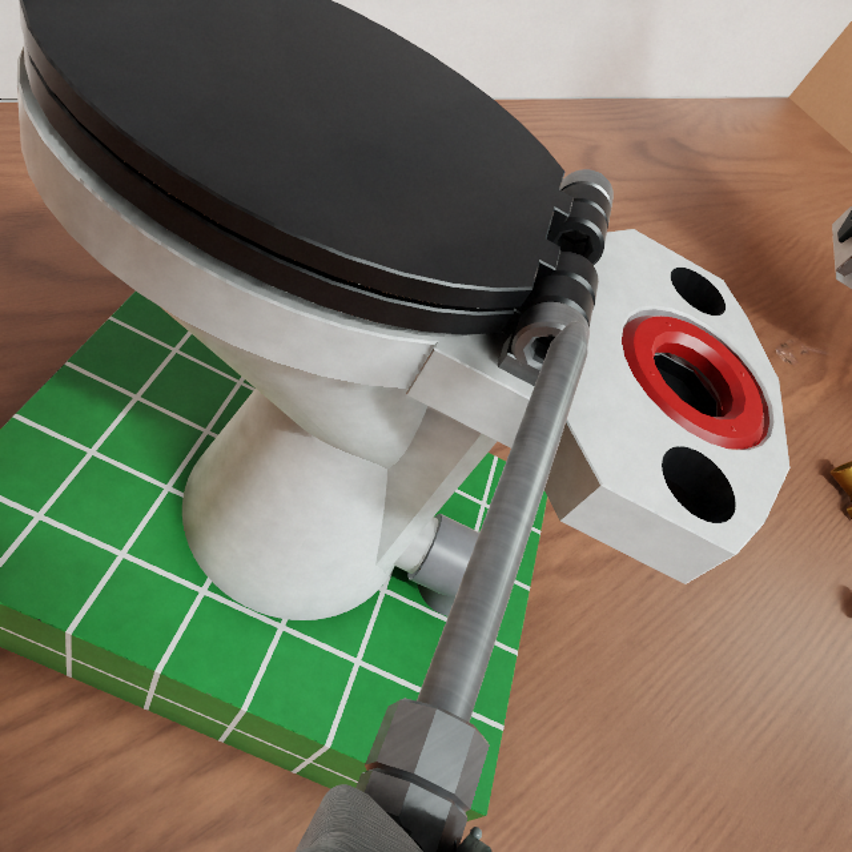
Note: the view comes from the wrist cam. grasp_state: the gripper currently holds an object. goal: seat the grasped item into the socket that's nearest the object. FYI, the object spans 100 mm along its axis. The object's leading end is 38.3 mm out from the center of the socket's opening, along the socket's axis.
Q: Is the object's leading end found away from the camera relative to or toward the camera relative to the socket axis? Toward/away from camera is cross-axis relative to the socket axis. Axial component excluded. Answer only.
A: Toward

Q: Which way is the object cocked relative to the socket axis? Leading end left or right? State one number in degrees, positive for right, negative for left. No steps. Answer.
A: 5.2

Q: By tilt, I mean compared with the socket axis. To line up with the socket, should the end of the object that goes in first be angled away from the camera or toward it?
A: away

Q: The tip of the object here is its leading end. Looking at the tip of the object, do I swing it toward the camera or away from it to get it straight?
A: Away

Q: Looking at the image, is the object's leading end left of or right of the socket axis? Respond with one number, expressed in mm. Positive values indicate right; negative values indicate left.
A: 4

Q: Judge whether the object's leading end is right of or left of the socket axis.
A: Right

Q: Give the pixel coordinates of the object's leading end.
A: (577, 325)

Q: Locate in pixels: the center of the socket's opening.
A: (572, 247)

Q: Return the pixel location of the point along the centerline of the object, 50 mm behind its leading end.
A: (482, 597)

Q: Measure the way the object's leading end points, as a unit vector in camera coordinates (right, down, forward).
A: [0.35, -0.73, 0.58]

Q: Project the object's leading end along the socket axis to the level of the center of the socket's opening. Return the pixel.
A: (600, 209)
